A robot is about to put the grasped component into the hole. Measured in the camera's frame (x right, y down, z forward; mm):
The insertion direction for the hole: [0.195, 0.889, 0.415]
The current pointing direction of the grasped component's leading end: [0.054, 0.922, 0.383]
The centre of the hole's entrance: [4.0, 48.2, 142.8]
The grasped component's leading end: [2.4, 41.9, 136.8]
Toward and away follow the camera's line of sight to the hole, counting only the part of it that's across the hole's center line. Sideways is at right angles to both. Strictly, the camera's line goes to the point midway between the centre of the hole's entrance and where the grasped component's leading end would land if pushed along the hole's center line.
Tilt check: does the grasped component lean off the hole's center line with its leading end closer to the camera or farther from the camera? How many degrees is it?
Closer, 1°
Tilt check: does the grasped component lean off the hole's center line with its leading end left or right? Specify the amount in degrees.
Left, 8°
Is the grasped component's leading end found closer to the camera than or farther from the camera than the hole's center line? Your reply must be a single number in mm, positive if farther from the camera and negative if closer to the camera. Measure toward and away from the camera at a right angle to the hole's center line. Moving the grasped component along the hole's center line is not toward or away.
-2.8
